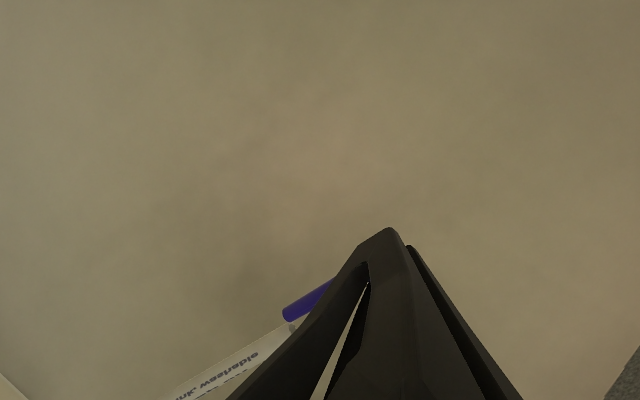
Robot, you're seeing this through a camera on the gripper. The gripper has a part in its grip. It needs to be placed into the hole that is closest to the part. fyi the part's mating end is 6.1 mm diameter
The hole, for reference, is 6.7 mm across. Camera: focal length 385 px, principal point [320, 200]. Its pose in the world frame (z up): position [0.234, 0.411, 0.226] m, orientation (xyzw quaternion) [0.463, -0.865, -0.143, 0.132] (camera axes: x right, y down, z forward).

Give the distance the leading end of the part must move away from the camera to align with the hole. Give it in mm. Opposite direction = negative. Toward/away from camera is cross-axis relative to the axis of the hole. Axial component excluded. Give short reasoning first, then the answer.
Leading end at [288, 314], hole at [293, 331]
Gap along the axis ≈ 3.8 mm
Pushed straight in, it lands at [280, 319]
Its miss has a component of 6.5 px closer to the camera
Scale that way ≈ 0.96 px/mm
Offset = 6.5 / 0.96 = 6.8 mm
=> 6.8
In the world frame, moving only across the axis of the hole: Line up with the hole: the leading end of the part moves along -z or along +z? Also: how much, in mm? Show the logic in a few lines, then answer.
Move down in the image ≈ 6.3 mm, along [-0.82, 0.01, 0.57]
Move farther from the camera ≈ 6.8 mm, along [-0.57, -0.01, -0.82]
z: 6.3 × 0.57 + 6.8 × -0.82 = -2.0 mm
=> -z, 2.0 mm
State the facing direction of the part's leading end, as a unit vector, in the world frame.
[-0.24, 0.89, -0.38]
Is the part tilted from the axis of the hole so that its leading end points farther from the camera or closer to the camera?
farther
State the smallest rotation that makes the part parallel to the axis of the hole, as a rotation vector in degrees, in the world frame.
[22, 0, -14]
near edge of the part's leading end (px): [283, 317]
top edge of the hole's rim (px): [289, 323]
